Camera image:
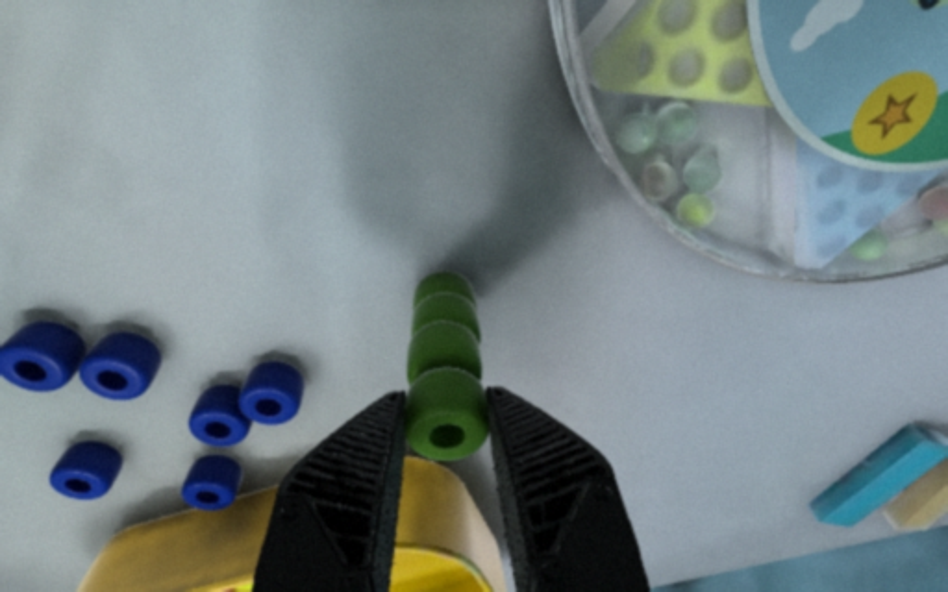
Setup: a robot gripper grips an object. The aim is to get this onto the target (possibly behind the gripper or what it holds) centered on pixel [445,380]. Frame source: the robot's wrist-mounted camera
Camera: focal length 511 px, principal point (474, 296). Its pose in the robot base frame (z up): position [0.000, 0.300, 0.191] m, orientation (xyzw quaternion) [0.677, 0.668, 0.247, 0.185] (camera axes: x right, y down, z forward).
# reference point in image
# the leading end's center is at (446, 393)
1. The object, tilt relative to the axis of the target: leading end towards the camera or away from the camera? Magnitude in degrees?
0°
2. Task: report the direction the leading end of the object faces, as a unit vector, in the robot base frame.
[0.00, 0.02, -1.00]
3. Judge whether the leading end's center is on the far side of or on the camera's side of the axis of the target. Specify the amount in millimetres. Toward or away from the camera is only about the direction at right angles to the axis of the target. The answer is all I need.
0.2 mm to the camera's side
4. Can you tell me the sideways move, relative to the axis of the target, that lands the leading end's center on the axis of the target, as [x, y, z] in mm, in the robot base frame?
[0.2, 0.0, 0.0]
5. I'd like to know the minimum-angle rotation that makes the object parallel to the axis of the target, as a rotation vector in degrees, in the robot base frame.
[-1, 0, 0]
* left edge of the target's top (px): (408, 383)
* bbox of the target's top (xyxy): [408, 353, 481, 405]
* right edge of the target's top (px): (481, 378)
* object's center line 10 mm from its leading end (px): (446, 415)
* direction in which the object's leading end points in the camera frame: [-0.07, -0.58, 0.81]
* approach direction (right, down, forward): [-0.09, -0.58, 0.81]
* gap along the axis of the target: 6.3 mm
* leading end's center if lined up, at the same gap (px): (446, 393)
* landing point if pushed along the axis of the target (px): (445, 380)
